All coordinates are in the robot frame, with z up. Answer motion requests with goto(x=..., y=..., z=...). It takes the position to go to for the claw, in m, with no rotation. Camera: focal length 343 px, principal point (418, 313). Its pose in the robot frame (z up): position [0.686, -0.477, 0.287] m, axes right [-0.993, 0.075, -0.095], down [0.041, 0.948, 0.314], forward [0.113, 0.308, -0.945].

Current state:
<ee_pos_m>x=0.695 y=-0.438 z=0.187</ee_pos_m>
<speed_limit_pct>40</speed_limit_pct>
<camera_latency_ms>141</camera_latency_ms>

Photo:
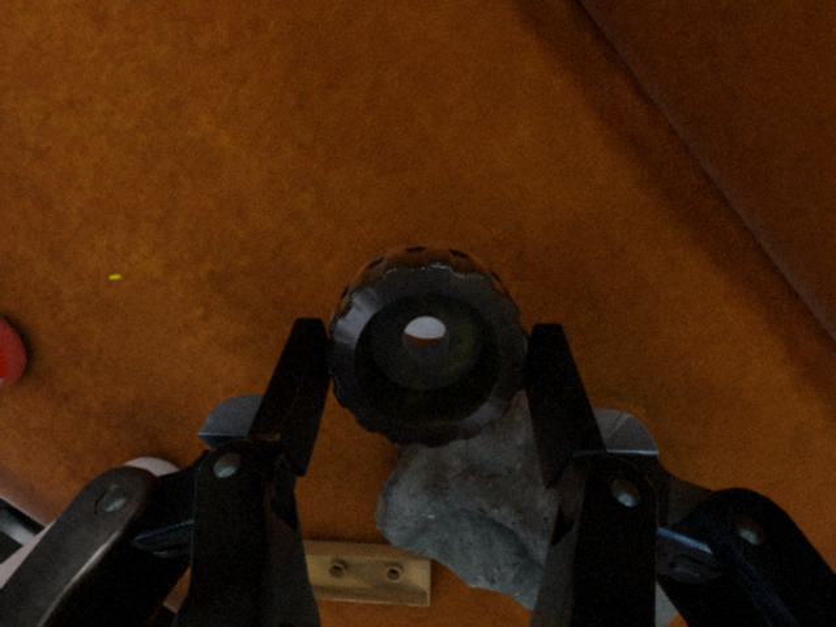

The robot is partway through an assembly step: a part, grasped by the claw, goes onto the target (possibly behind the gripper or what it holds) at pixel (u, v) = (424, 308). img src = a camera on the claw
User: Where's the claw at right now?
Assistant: x=0.695 y=-0.438 z=0.187
